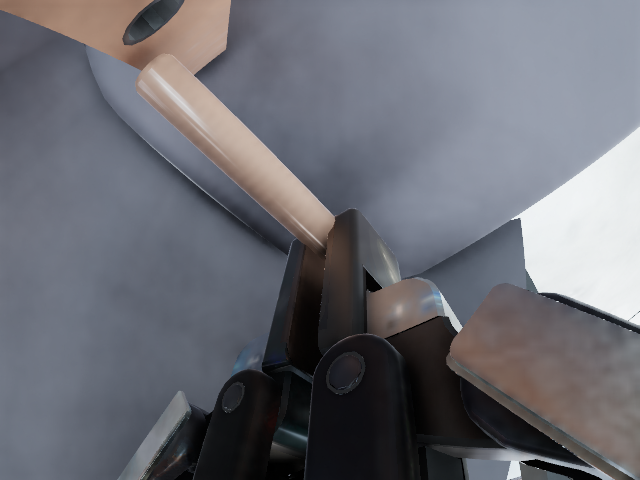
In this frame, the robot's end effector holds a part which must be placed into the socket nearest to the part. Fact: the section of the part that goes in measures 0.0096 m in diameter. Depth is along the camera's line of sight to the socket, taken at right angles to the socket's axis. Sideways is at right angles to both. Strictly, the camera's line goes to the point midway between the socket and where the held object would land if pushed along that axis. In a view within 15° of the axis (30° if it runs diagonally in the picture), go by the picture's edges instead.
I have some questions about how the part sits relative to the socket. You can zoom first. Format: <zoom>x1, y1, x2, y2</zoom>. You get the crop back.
<zoom>40, 0, 320, 280</zoom>
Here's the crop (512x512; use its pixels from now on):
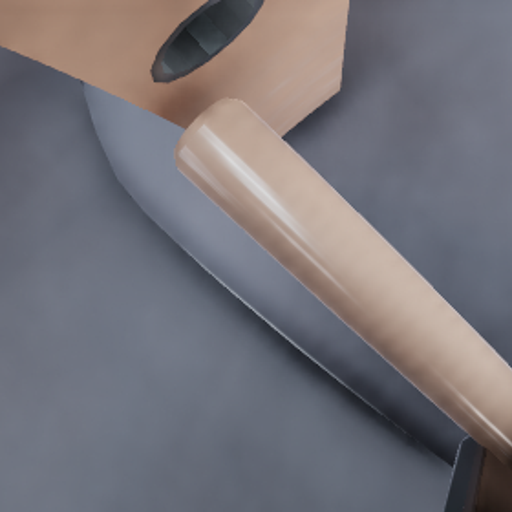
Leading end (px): [201, 126]
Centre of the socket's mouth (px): [208, 33]
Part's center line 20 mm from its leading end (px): [331, 250]
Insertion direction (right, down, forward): [-0.56, -0.65, -0.51]
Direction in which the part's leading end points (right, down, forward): [-0.62, -0.58, -0.53]
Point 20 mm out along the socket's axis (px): [338, 183]
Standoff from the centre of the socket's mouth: 0.48 cm
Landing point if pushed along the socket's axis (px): [174, 96]
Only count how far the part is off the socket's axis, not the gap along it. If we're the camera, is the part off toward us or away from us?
away from us
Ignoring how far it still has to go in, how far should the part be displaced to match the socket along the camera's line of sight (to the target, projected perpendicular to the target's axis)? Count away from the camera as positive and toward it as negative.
-7.6 mm
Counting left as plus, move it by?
-6.3 mm
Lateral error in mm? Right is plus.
-6.3 mm
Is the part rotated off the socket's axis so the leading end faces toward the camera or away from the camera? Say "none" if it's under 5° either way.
none
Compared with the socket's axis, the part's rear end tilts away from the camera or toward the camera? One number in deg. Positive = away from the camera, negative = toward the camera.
+1.1
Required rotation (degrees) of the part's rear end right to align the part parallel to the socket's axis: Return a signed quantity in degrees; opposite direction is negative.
-4.8
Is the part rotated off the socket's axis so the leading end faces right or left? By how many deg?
4.8° left
